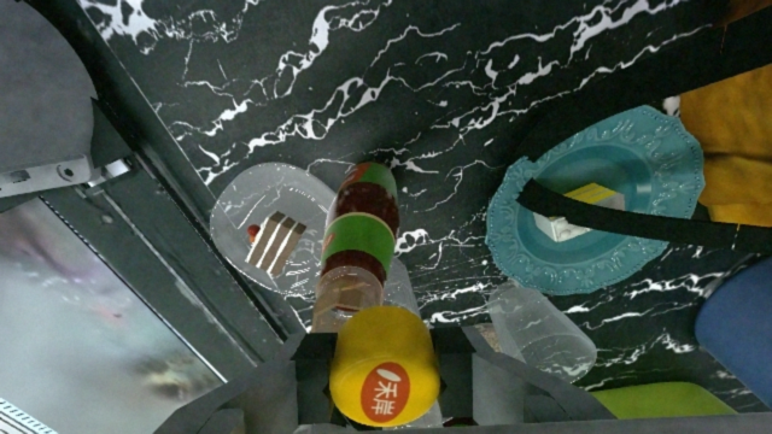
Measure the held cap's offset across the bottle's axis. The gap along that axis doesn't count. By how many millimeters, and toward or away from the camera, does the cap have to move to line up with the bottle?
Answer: 7 mm away from the camera.

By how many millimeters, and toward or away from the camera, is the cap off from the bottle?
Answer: 7 mm toward the camera.

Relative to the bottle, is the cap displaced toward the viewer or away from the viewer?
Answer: Toward the viewer

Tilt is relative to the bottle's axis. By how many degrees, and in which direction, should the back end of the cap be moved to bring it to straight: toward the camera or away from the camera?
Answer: 4.7°, away from the camera

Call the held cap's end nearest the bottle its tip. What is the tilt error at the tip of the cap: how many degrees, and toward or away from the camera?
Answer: 4.7° away from the camera

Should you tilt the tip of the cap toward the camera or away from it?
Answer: toward

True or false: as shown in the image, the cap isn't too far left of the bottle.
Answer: True

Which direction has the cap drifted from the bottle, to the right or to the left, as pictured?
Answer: It has drifted to the right.
